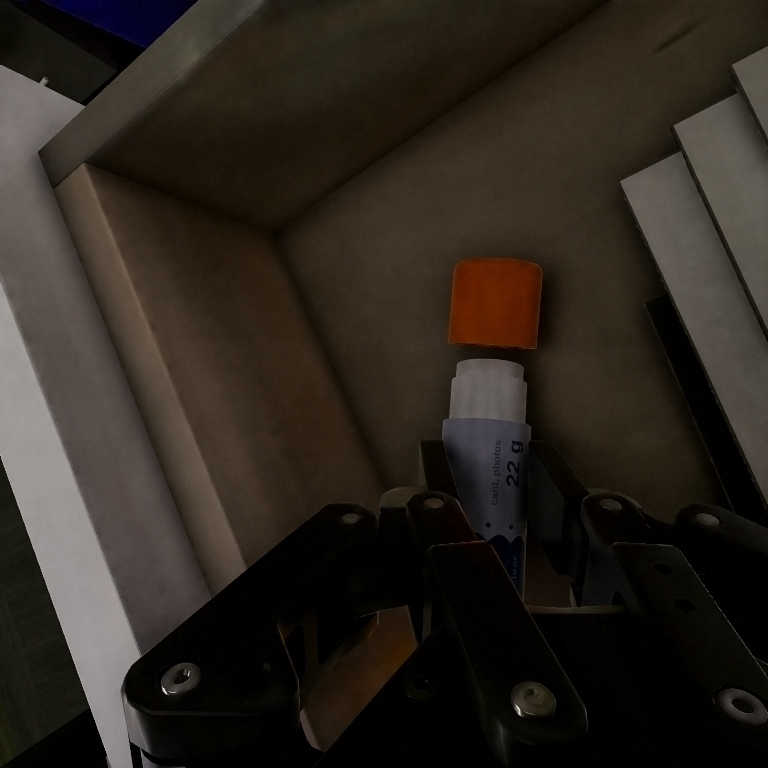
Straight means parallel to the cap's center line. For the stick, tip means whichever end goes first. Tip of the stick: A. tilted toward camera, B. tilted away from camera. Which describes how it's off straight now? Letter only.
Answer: B
